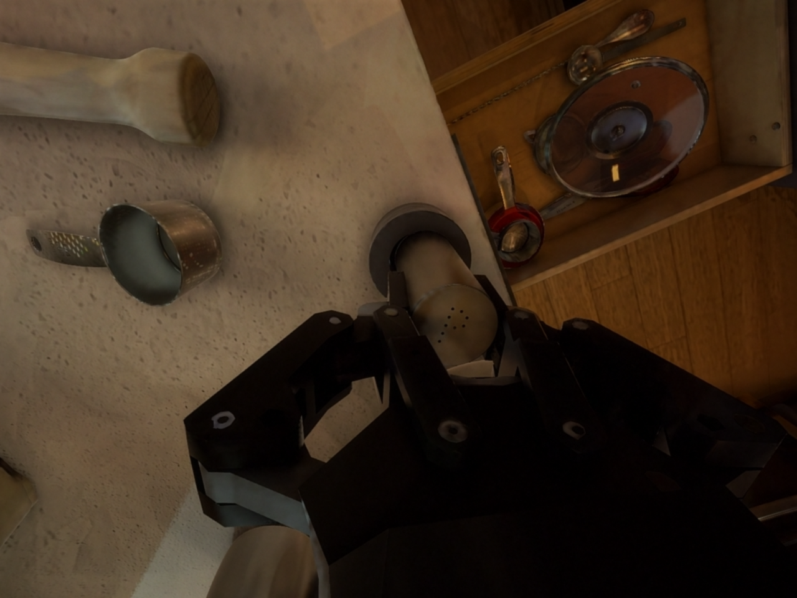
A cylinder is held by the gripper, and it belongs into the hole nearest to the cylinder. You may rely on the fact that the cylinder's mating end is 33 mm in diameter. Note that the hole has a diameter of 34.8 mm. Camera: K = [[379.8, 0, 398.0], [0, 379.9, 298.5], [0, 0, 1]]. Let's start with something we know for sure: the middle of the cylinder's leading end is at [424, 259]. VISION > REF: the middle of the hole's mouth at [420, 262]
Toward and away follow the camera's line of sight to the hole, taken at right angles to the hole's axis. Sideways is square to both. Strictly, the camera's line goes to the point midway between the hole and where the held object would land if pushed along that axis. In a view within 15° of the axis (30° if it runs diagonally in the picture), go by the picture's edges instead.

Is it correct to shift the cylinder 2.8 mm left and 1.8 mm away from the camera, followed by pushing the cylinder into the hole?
Yes. It's already straight, so go ahead.
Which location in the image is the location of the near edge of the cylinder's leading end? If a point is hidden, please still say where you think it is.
[414, 231]
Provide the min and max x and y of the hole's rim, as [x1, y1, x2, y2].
[389, 231, 451, 292]
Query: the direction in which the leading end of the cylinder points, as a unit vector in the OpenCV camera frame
[-0.06, -0.39, 0.92]
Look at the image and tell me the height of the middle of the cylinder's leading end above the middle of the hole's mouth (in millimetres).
2.4 mm
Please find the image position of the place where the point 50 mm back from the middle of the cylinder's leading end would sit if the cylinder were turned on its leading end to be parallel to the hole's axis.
[437, 294]
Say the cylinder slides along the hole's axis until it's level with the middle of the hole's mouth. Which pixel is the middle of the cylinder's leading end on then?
[424, 258]
